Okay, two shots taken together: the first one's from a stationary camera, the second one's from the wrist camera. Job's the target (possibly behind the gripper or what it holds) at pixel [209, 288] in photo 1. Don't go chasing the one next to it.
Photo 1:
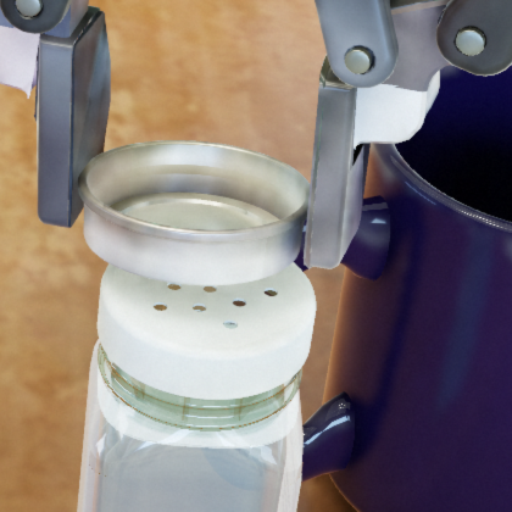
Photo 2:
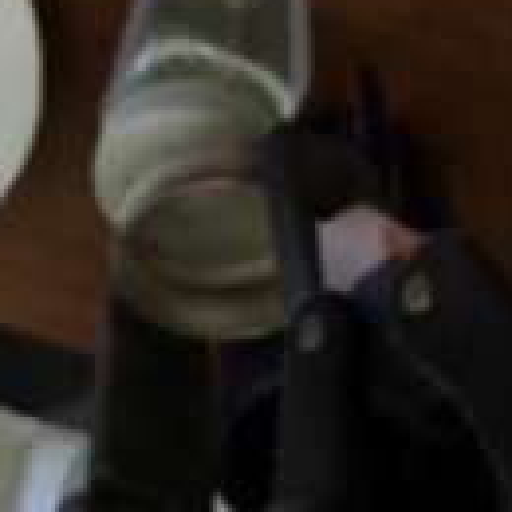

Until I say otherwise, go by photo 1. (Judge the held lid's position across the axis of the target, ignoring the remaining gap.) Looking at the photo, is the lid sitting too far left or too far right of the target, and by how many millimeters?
Too far left, 4.3 mm
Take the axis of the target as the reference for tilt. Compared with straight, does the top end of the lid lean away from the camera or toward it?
away
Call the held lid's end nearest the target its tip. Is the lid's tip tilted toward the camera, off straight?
Yes.
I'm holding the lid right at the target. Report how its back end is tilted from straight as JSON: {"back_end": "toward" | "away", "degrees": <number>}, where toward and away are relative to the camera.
{"back_end": "away", "degrees": 10}
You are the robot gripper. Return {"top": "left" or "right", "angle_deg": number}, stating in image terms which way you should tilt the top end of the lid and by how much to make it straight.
{"top": "right", "angle_deg": 2}
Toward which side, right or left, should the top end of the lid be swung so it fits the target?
right
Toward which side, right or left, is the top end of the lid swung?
left
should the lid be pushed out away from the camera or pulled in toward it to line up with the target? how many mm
pulled in toward the camera, 6.1 mm
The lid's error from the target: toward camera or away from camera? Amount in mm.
Away from camera, 6.1 mm.
